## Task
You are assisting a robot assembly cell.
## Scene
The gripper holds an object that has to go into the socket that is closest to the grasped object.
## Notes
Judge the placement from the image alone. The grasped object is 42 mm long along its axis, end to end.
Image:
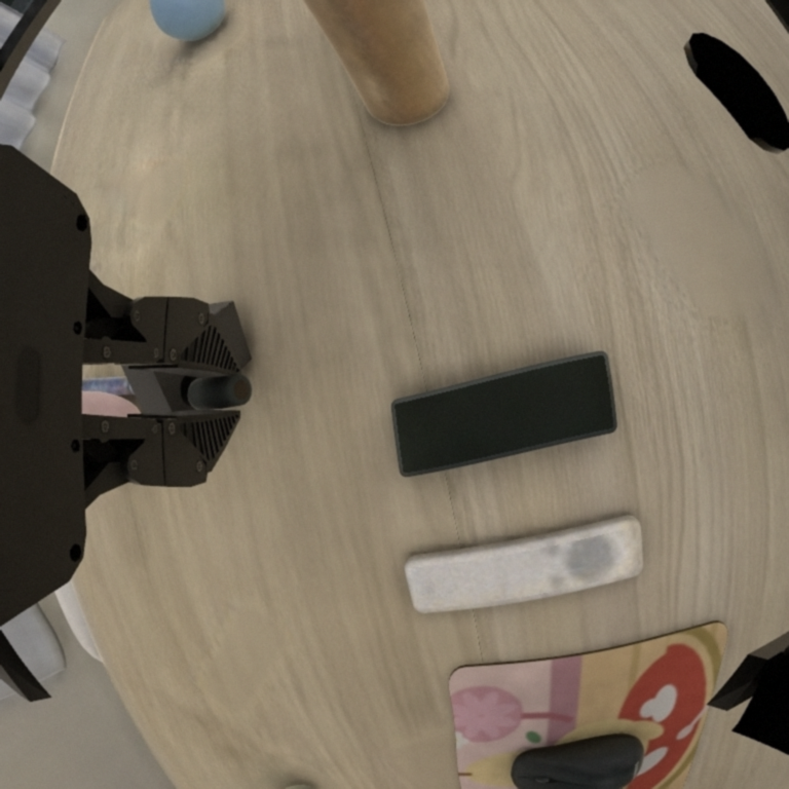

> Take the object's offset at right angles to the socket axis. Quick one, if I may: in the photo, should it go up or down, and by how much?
Up, 2.6 mm
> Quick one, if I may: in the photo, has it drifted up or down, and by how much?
Down, 2.6 mm
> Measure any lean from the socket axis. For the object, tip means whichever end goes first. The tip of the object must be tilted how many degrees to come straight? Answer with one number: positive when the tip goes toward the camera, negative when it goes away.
+15°
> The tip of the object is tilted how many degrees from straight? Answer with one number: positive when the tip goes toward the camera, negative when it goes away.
-15°
